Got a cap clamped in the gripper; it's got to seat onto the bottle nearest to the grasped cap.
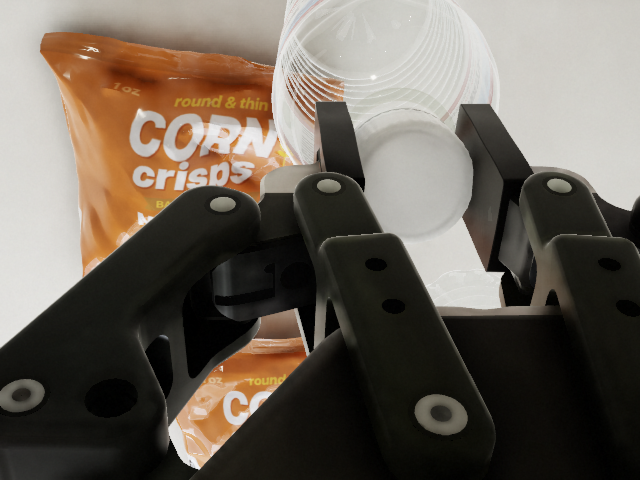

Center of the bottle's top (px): [397, 148]
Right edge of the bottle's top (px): [457, 131]
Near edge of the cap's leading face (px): [384, 109]
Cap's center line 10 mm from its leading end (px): [408, 179]
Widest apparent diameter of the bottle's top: 123 px
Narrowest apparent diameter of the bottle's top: 112 px
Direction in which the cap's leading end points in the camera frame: [-0.06, -0.35, 0.93]
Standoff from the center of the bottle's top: 11.7 mm
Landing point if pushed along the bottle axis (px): [395, 148]
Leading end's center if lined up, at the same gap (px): [402, 167]

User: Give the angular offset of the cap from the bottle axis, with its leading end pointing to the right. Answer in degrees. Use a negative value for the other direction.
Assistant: -5

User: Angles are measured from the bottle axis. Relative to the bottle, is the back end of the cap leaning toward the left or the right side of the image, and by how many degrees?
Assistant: Toward the right side, 5 degrees

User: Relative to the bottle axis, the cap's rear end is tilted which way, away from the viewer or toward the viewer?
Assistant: Toward

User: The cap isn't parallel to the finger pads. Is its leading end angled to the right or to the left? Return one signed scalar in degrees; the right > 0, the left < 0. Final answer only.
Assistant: 1
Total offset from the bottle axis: 0.4 mm
